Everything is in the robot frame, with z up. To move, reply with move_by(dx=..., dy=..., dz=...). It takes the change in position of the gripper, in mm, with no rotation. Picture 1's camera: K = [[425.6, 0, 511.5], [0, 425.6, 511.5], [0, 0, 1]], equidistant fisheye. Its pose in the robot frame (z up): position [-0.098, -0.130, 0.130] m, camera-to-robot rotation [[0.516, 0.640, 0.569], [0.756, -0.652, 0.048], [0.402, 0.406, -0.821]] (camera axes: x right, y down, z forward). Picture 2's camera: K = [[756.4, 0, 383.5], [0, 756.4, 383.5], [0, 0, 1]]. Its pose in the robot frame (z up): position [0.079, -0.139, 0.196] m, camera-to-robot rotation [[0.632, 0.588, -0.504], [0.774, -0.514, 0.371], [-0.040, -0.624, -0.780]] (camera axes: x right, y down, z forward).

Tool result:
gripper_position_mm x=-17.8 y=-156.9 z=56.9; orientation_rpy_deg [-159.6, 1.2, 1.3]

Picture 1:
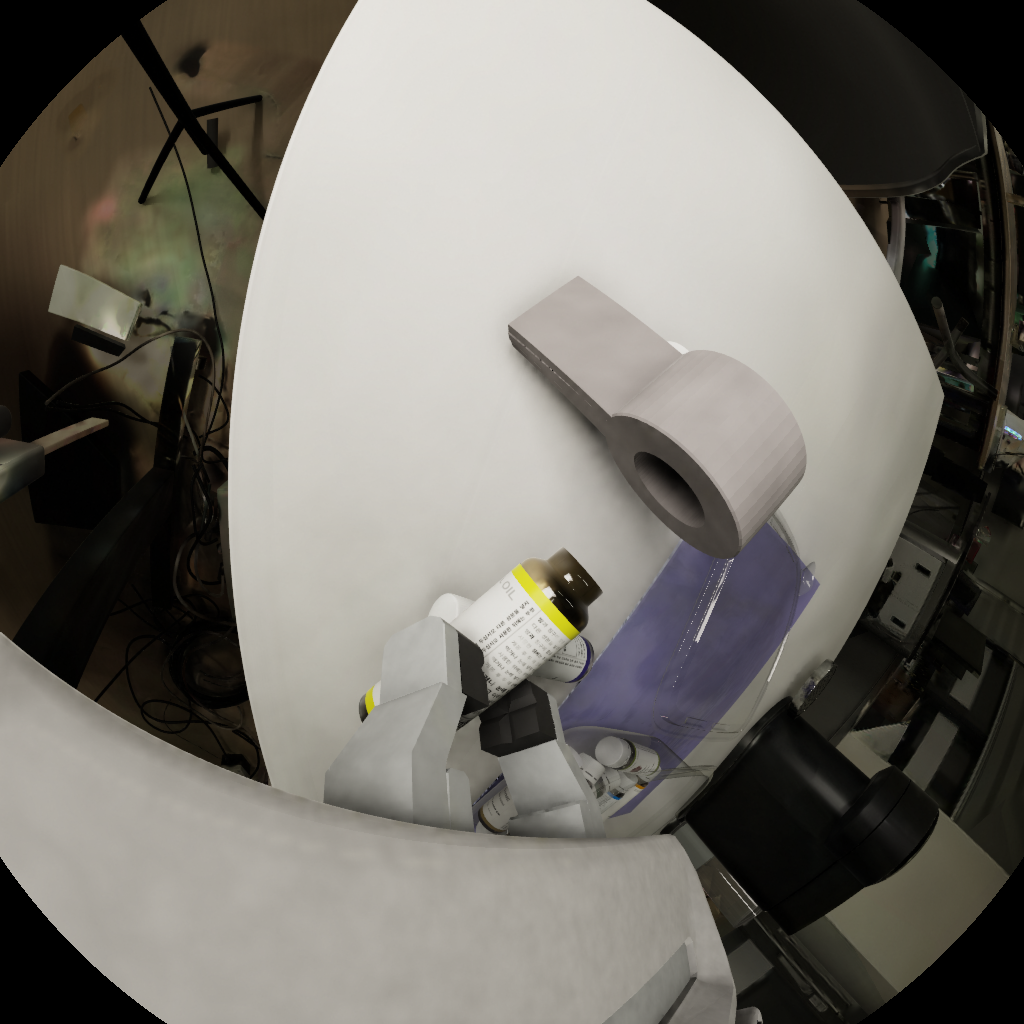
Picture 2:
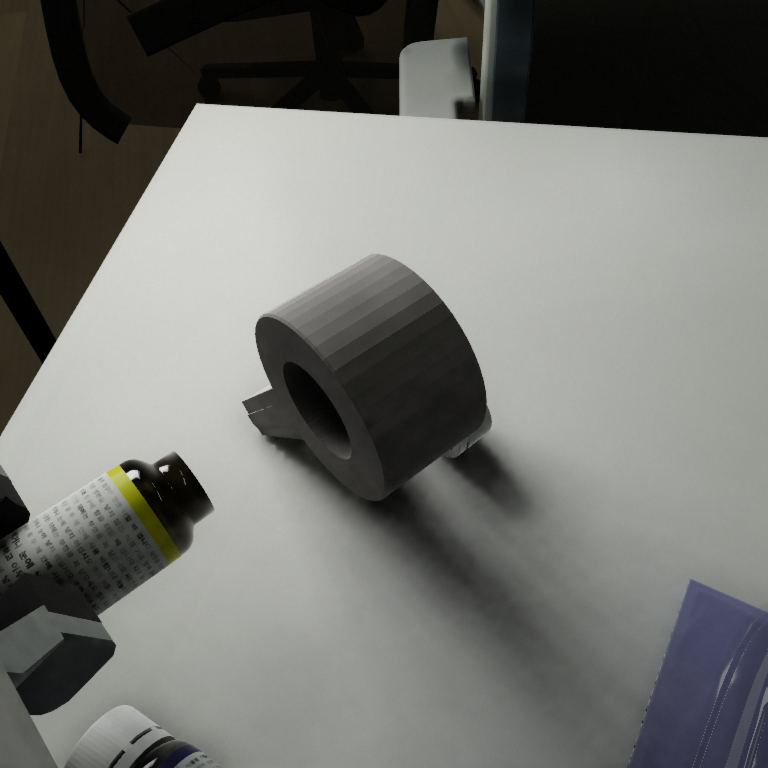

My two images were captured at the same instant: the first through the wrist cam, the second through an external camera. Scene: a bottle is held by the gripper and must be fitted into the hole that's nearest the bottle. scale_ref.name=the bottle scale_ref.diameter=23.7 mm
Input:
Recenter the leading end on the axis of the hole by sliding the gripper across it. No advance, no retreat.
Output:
move_by(dx=1.4, dy=0.0, dz=-1.3)
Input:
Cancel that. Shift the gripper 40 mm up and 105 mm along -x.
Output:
move_by(dx=-105.0, dy=0.0, dz=40.0)
